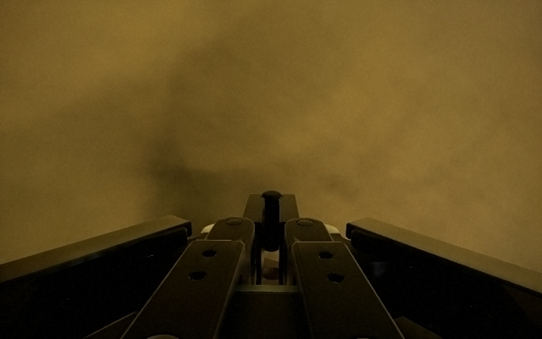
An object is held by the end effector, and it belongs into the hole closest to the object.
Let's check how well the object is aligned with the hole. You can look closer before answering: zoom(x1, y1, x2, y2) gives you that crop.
zoom(220, 180, 360, 320)
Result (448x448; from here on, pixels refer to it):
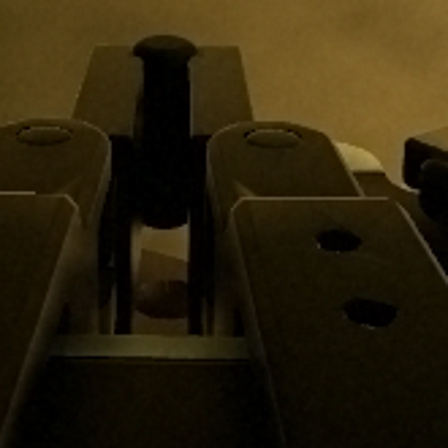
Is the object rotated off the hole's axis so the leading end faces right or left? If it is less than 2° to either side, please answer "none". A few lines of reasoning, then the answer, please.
Leading end at [163, 218]
20 mm back along its center line: [164, 76]
If it were straight, that would be at [163, 75]
The difference has a component of 1.0 px right
At about 7.86 px/mm, that's 1.0 / 7.86 = 0.1 mm
Its tail end leans asin(0.1 / 20) = 0° that way
Final answer: none
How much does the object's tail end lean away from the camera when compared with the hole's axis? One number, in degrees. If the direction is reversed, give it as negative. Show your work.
If it were straight, the object would be seen about 63° from end-on
It's seen about 62° from end-on
Its tail end leans 63 - 62 = 1° towards the camera, so its leading end points away from the camera
Final answer: -1
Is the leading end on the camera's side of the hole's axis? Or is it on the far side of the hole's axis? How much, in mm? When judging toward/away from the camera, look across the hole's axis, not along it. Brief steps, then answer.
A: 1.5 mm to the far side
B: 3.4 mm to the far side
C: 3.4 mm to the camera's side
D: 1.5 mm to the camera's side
Leading end at [163, 218], hole at [167, 298]
Gap along the axis ≈ 9.8 mm
Pushed straight in, it lands at [163, 285]
Its miss has a component of 13.7 px away from the camera
Scale that way ≈ 4.01 px/mm
Offset = 13.7 / 4.01 = 3.4 mm
Final answer: B
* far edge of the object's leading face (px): [163, 202]
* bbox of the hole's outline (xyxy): [130, 279, 205, 319]
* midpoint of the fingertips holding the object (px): [163, 124]
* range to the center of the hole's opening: 14.8 cm
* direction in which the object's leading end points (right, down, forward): [-0.01, 0.97, 0.25]
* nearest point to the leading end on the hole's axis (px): [168, 230]
